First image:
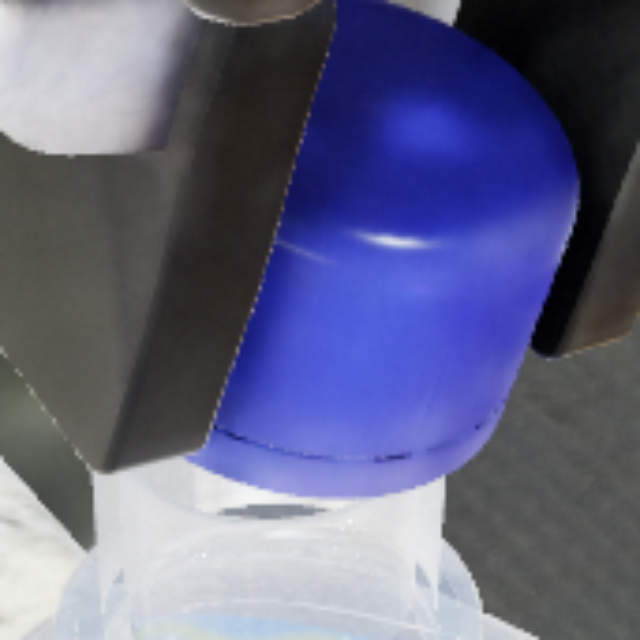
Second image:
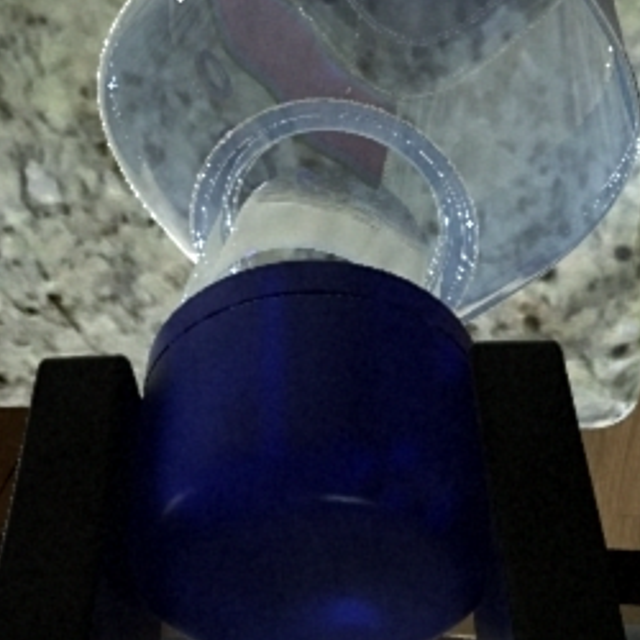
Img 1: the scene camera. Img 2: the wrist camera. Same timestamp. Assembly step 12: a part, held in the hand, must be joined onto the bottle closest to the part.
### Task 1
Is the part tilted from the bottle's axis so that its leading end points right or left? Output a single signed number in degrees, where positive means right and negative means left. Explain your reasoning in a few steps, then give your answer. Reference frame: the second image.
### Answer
Leading end at [314, 387]
20 mm back along its center line: [316, 570]
If it were straight, that would be at [276, 541]
The difference has a component of 46.9 px right
At about 12.74 px/mm, that's 46.9 / 12.74 = 3.7 mm
Its back end leans asin(3.7 / 20) = 11° that way, so its leading end points left
=> -11

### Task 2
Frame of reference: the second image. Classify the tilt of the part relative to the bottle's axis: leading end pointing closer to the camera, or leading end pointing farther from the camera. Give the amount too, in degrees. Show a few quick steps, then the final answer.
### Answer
Leading end at [314, 387]
20 mm back along its center line: [316, 570]
If it were straight, that would be at [276, 541]
The difference has a component of 22.9 px farther from the camera
At about 8.7 px/mm, that's 22.9 / 8.7 = 2.6 mm
Its back end leans asin(2.6 / 20) = 7° that way, so its leading end points closer to the camera
=> Closer, 7°

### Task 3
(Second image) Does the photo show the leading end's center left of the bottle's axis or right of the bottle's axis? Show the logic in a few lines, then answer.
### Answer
Leading end at [314, 387], bottle at [303, 347]
Gap along the axis ≈ 6.2 mm
Pushed straight on, it lands at [323, 349]
Its miss has a component of 20.3 px right
Scale that way ≈ 10.35 px/mm
Offset = 20.3 / 10.35 = 2.0 mm
=> Right
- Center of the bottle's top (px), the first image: [272, 417]
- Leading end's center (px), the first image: [298, 344]
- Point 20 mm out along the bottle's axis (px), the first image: [272, 193]
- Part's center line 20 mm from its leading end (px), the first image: [366, 131]
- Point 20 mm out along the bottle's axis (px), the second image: [265, 485]
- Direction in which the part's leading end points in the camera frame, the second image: [-0.03, -0.77, 0.63]
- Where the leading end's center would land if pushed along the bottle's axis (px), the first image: [297, 409]

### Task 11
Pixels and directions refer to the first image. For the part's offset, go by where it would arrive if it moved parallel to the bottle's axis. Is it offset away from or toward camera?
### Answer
Away

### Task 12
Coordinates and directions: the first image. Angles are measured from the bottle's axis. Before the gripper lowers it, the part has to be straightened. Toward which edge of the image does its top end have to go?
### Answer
Left

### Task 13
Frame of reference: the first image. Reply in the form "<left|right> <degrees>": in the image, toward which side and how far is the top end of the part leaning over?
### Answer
right 12
